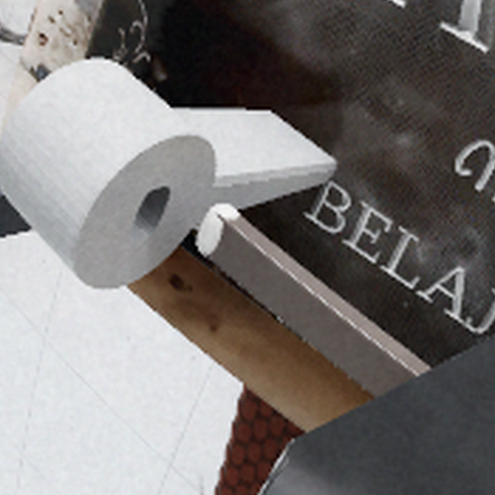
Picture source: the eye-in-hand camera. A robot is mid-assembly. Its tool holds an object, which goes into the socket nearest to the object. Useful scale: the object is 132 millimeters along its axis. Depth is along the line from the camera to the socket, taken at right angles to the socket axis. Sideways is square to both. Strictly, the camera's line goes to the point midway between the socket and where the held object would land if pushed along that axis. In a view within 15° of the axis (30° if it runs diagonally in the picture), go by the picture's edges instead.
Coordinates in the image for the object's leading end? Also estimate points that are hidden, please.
(208, 223)
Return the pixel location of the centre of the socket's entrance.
(149, 215)
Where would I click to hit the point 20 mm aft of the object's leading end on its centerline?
(294, 296)
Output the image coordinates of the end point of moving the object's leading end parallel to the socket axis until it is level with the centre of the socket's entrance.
(175, 194)
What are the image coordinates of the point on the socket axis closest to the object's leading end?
(182, 245)
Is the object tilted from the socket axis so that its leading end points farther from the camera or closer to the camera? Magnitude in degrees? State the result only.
2° farther
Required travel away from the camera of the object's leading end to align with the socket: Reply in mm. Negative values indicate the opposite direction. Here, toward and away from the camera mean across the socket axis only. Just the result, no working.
-2
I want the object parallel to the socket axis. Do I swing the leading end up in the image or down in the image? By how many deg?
0°
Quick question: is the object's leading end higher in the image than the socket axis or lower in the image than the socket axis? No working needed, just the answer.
higher
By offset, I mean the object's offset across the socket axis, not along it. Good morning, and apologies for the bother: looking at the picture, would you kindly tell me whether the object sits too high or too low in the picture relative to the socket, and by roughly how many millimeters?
Too high, by 6 mm
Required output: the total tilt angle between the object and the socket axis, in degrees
2
